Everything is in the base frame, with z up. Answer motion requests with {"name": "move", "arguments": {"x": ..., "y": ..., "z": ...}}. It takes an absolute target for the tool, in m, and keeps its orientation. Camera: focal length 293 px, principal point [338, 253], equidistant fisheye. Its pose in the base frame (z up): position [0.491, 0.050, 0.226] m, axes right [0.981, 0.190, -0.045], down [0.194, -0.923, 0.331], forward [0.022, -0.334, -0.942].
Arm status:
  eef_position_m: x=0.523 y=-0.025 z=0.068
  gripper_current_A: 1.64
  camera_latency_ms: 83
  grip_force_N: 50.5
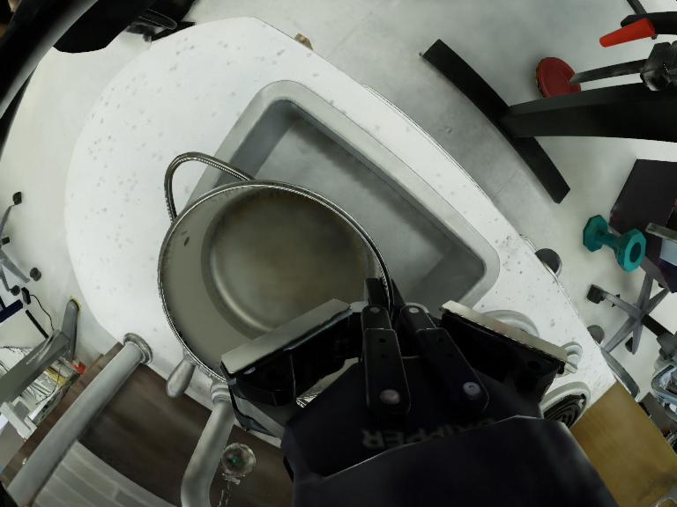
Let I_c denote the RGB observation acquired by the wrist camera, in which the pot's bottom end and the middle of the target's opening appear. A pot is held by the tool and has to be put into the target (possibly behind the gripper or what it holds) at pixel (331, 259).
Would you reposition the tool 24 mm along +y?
{"name": "move", "arguments": {"x": 0.523, "y": -0.001, "z": 0.068}}
